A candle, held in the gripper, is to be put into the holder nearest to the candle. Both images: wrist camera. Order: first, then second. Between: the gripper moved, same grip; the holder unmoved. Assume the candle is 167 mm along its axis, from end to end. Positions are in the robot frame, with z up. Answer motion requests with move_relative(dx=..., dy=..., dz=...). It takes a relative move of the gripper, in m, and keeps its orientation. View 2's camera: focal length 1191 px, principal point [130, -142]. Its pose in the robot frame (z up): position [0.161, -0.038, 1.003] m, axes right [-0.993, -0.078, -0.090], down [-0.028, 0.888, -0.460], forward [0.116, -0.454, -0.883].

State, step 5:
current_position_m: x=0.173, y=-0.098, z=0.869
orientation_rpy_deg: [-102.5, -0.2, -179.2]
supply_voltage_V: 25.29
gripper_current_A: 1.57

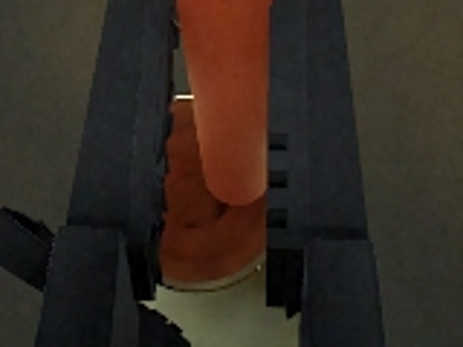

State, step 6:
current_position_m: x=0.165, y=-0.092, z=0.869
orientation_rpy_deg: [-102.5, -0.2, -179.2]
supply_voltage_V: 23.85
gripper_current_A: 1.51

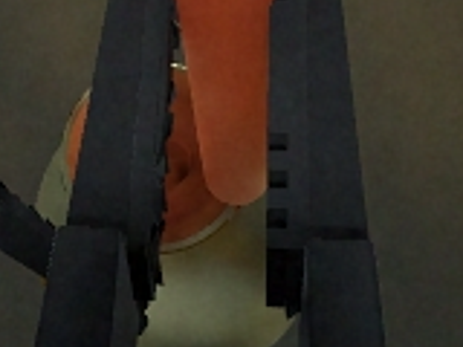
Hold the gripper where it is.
move_relative(dx=0.000, dy=0.000, dz=0.000)
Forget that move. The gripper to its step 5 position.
move_relative(dx=0.008, dy=-0.006, dz=0.000)
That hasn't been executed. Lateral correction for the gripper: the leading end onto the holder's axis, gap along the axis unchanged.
move_relative(dx=0.015, dy=-0.003, dz=0.000)
